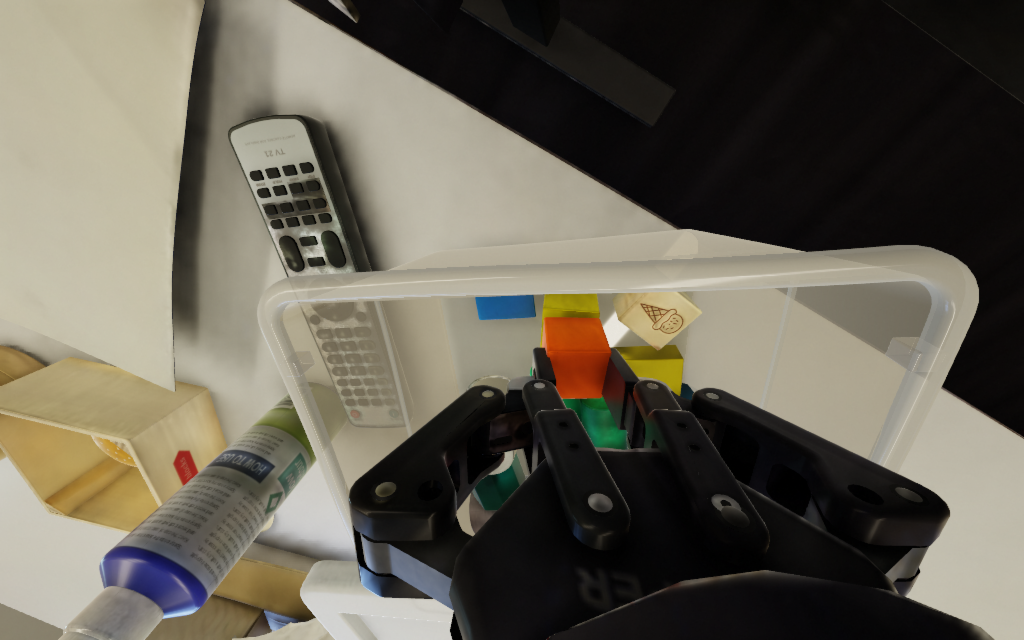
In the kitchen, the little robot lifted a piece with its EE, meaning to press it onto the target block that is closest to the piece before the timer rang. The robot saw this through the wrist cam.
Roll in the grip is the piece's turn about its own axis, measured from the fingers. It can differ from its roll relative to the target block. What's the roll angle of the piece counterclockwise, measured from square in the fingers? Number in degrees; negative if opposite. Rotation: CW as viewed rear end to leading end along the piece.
0
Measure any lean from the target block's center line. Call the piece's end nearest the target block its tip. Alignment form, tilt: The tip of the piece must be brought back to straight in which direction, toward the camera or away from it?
The tip must be brought back 8° away from the camera.
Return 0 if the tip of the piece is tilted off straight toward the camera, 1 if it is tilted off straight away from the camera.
0
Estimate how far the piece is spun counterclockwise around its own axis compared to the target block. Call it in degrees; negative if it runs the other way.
-1
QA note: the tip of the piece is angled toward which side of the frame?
Left
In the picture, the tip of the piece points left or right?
left
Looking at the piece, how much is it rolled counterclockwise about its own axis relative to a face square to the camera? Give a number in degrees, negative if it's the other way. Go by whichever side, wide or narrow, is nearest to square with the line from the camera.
-17
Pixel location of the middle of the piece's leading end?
(568, 340)
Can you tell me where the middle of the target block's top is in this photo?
(569, 335)
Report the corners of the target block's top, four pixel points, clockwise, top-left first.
(542, 308), (601, 312), (594, 360), (539, 356)
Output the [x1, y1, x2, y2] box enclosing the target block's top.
[539, 308, 601, 360]
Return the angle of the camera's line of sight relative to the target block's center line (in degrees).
29 deg
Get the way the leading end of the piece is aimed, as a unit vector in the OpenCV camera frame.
[-0.02, -0.56, 0.83]
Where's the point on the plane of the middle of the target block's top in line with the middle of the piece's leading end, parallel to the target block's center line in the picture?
(568, 335)
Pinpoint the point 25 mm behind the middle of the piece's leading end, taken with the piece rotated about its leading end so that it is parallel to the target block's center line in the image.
(569, 366)
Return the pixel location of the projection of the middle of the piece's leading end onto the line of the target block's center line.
(569, 340)
